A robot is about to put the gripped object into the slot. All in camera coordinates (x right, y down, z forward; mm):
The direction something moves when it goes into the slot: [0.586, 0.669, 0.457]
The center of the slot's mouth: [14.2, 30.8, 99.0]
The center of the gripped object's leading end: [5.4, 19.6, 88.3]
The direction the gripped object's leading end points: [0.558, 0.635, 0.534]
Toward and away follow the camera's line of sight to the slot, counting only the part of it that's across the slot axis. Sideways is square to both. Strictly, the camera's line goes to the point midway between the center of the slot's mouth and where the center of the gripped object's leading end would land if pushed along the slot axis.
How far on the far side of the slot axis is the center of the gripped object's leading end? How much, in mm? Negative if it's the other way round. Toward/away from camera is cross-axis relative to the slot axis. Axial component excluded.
-3.1
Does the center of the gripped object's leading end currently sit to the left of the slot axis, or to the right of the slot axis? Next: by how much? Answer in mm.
0.4 mm right
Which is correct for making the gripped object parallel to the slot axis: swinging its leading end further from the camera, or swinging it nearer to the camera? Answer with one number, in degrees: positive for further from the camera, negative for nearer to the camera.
-5
